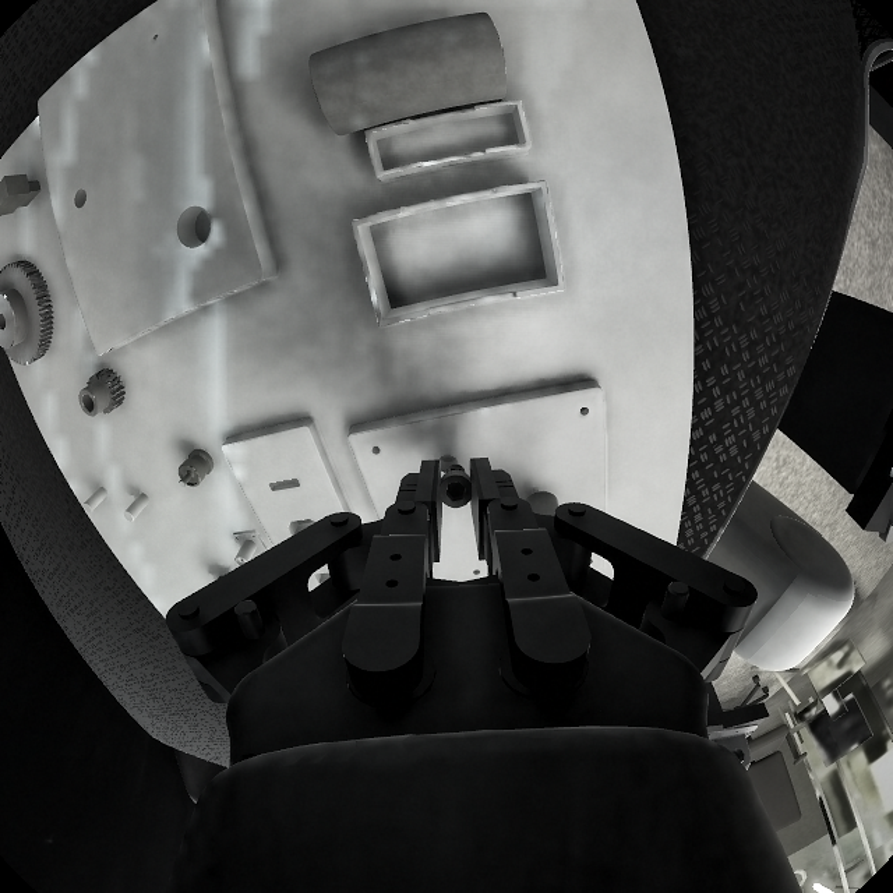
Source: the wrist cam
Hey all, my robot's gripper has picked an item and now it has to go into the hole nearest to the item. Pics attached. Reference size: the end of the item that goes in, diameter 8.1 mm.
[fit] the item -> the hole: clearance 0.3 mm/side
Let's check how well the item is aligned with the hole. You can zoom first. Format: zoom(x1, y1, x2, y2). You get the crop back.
zoom(410, 390, 550, 530)
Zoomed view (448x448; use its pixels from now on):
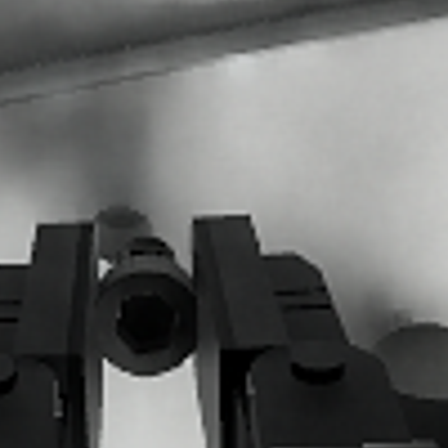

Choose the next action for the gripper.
Swing the item's back end 20 deg further from the camera, pivoting on its leading end. Shift the item 3.5 mm to the left and 2.1 mm nearer to the camera. Then slide it straight in.

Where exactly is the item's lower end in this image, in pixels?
x=146, y=265

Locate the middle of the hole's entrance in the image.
x=120, y=236

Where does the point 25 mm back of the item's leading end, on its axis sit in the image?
x=146, y=316

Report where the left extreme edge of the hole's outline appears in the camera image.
x=87, y=235

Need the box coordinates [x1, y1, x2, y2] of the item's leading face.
[115, 235, 176, 295]

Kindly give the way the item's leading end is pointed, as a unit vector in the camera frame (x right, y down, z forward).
[0.02, -0.17, 0.98]

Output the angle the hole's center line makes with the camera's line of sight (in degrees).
32 deg

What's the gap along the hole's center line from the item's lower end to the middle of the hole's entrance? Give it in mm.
4.0 mm

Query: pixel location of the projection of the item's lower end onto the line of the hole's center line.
x=120, y=252

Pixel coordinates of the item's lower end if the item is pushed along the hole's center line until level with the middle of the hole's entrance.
x=146, y=249
